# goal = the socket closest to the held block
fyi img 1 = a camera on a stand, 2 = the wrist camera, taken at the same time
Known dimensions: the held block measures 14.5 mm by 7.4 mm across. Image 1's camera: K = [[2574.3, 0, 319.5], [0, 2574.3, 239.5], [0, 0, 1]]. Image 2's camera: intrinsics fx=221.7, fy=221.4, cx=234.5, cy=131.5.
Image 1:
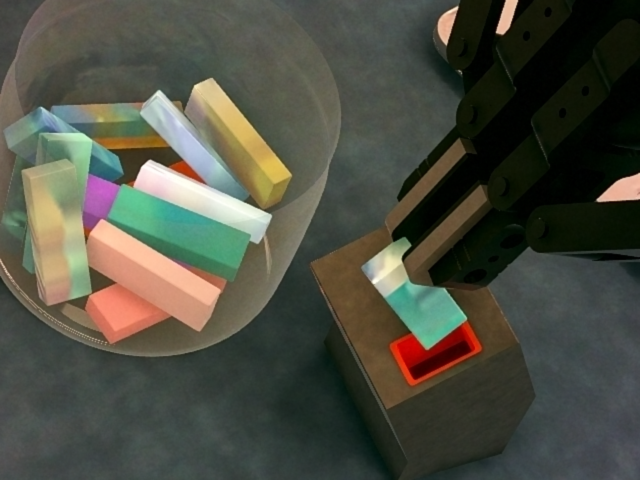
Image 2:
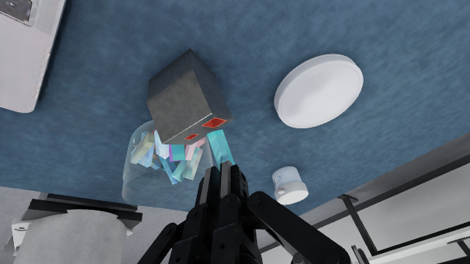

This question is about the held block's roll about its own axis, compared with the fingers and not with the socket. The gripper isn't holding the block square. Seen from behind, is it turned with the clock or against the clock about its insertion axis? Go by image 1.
It's turned against the clock.

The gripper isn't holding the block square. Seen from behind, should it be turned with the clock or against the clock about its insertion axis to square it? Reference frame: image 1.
It should be turned with the clock.

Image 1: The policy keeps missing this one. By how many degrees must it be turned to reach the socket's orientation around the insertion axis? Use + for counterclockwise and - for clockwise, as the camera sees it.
-7.8°

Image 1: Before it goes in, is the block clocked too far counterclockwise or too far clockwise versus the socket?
counterclockwise

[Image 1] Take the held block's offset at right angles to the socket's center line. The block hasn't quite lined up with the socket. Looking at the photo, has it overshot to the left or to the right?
It has overshot to the right.

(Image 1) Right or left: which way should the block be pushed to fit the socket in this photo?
It should be pushed to the left.

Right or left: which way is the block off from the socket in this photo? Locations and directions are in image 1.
It's off to the right.

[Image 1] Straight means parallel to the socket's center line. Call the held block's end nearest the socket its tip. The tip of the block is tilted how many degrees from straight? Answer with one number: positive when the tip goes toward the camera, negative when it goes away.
+7.0°

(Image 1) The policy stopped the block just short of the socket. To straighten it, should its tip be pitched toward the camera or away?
Its tip should be pitched away from the camera.

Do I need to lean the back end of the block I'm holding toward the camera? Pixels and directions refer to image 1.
Yes.

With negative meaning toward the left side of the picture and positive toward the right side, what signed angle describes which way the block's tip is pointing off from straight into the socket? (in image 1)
+9.6°

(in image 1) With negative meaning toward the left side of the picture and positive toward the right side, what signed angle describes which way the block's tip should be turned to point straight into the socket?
-9.6°

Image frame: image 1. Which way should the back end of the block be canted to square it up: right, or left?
It should be canted right.

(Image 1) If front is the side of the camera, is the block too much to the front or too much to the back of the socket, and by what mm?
Too much to the back, 1.9 mm.

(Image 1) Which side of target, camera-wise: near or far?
Far.
